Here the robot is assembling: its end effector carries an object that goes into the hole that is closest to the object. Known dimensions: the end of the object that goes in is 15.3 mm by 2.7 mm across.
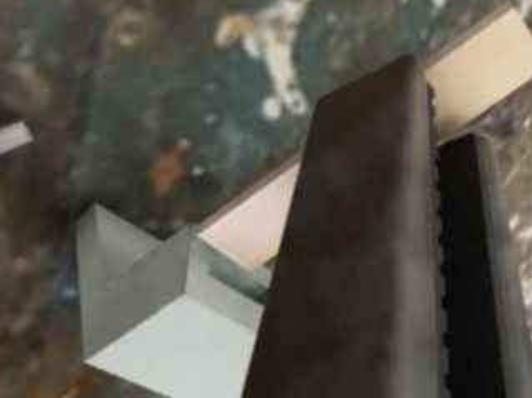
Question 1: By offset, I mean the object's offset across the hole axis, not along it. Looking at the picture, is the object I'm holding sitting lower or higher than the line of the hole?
higher
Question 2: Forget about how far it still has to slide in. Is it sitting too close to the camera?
Yes
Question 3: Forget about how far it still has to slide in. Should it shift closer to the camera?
No
